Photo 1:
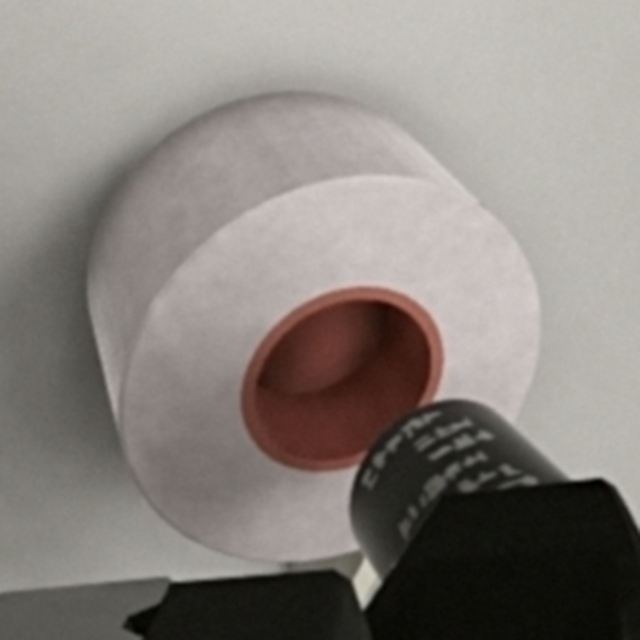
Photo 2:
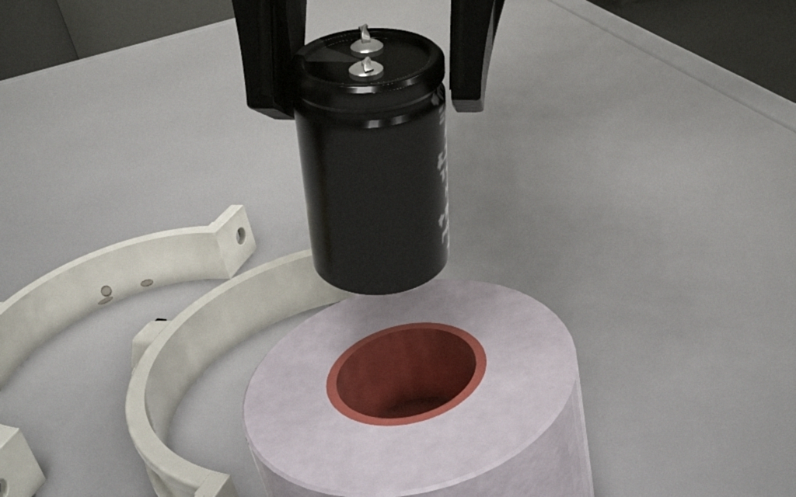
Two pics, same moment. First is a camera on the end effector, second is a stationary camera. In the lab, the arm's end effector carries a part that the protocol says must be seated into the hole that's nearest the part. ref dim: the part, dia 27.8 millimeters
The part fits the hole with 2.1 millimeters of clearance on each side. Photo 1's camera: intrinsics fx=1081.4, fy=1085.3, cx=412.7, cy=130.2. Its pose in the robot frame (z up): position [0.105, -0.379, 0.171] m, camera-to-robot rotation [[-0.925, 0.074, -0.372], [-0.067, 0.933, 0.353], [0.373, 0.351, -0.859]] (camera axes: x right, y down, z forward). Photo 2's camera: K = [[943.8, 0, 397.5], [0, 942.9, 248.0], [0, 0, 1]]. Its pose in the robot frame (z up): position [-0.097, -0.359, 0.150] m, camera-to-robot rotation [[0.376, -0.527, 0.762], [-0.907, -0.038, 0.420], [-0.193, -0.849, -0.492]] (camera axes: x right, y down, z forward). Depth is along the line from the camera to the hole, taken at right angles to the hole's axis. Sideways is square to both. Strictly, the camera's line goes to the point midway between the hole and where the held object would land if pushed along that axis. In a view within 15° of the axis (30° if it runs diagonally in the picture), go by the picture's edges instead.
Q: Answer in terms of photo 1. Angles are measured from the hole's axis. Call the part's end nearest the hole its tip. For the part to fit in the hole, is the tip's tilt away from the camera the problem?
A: Yes
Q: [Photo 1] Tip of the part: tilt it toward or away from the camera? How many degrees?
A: Toward, 8°
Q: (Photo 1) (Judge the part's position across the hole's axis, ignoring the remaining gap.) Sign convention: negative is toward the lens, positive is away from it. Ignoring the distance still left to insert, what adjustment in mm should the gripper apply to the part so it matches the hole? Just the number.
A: 1
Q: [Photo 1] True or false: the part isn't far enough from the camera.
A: True
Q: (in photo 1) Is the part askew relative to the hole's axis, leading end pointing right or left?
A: left
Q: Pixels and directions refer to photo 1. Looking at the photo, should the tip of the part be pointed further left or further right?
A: It should be pointed further right.
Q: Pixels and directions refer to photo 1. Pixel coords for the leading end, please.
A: (435, 485)
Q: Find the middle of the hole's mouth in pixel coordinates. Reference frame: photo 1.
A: (345, 381)
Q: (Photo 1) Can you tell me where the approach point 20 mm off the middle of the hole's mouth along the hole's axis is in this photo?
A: (387, 452)
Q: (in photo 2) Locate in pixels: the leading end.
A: (381, 258)
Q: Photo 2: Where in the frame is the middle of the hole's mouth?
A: (405, 370)
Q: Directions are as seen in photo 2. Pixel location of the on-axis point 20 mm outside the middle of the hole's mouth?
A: (387, 297)
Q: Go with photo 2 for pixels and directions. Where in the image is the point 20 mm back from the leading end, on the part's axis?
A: (375, 173)
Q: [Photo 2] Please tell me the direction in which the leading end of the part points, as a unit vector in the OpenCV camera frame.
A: [0.05, 0.82, 0.57]
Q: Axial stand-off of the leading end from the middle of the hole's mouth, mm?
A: 32 mm
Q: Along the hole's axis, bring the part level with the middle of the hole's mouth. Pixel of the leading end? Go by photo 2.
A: (410, 379)
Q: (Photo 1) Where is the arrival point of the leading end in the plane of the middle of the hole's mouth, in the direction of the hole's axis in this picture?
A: (362, 367)
